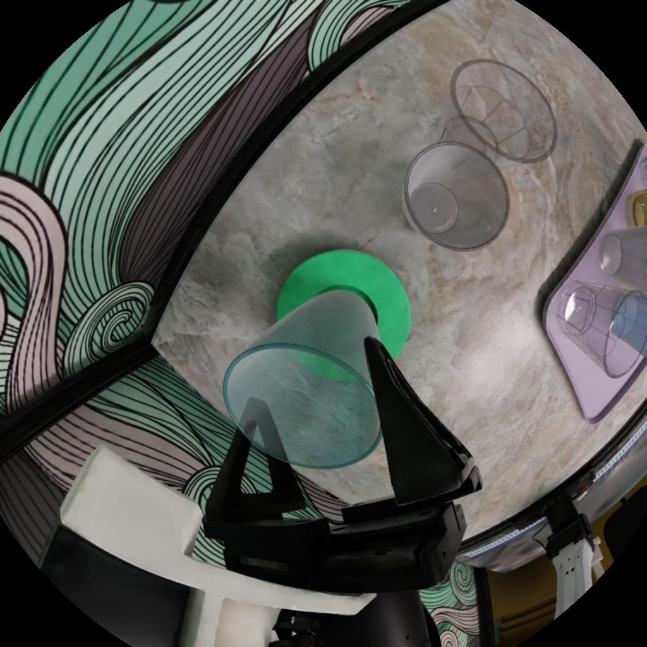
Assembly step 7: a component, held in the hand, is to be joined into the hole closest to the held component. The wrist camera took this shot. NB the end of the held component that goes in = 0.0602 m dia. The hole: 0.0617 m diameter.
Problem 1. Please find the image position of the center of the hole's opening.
(341, 320)

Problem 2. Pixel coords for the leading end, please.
(340, 321)

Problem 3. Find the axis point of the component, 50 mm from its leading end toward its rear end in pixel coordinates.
(327, 351)

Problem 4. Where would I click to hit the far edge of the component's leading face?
(330, 348)

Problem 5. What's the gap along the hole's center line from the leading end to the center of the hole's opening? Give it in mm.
Hard to tell from this far: about 0 to 14 mm. A closer look would help.

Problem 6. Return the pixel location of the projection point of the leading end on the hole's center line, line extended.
(341, 321)

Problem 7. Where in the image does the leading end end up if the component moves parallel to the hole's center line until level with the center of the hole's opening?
(340, 320)

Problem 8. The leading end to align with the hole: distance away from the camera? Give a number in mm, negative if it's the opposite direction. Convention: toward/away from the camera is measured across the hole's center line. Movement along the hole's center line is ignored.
0

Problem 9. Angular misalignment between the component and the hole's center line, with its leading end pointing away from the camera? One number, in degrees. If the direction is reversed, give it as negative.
-6

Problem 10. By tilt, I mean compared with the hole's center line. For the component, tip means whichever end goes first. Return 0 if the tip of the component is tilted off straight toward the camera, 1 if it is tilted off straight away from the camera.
0

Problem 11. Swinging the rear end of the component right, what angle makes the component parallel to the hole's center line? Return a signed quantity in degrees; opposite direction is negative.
1
